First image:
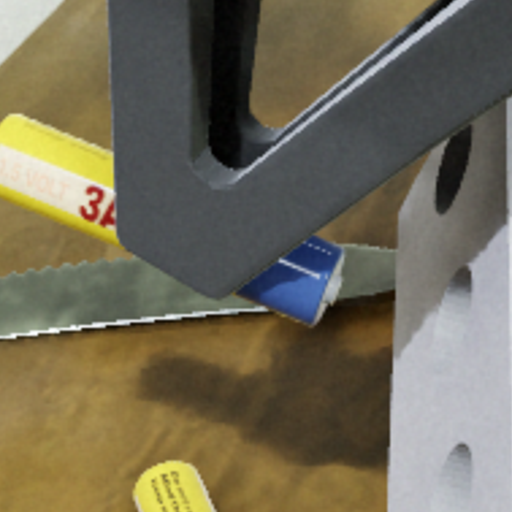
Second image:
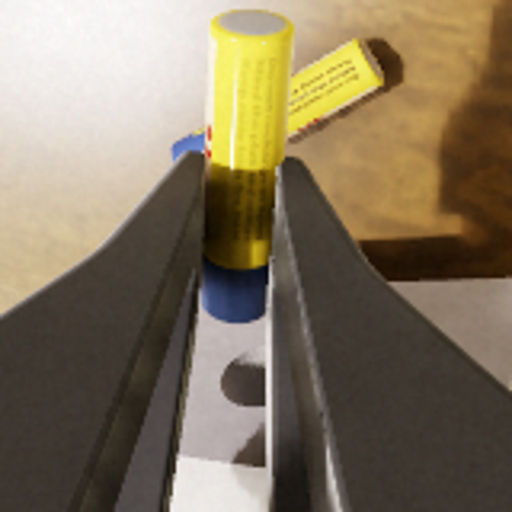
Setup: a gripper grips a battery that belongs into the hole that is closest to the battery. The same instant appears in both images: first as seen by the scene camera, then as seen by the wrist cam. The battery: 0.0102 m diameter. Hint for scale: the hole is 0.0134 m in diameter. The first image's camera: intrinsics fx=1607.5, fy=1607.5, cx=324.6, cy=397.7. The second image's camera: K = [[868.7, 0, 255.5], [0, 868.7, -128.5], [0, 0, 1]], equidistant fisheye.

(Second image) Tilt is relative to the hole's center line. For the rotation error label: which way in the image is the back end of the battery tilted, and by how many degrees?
Right, 19°

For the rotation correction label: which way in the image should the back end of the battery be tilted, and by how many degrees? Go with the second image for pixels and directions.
Left, 19°

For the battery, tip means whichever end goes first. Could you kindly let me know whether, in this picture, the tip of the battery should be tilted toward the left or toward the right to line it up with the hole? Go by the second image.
The tip should be tilted toward the right.
